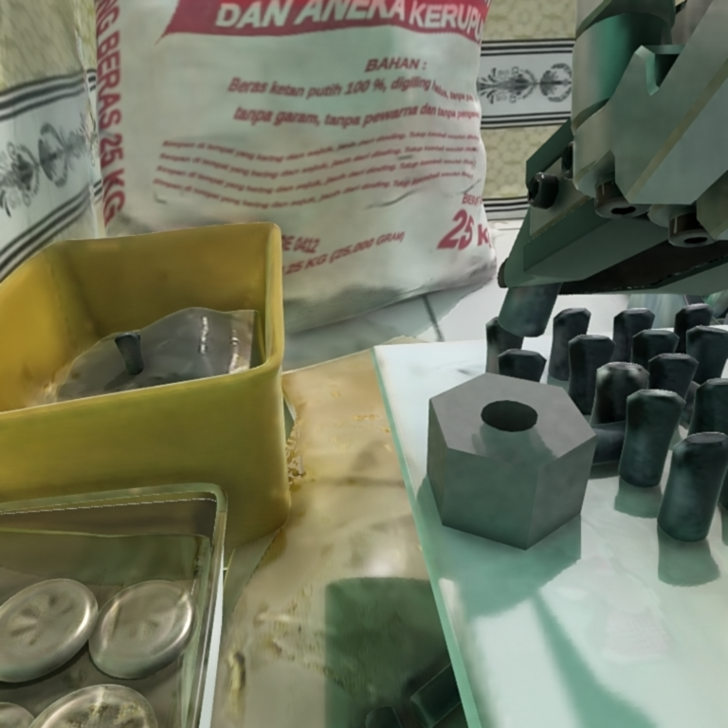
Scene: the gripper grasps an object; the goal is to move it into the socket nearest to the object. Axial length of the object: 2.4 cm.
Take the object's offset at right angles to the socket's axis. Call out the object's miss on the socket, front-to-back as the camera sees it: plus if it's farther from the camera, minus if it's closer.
+6.9 mm
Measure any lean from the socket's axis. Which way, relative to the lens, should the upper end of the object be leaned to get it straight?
Toward the lens
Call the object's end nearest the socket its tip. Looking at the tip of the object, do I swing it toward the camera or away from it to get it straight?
Away
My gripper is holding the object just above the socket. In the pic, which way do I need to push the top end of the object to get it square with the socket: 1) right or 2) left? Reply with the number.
2
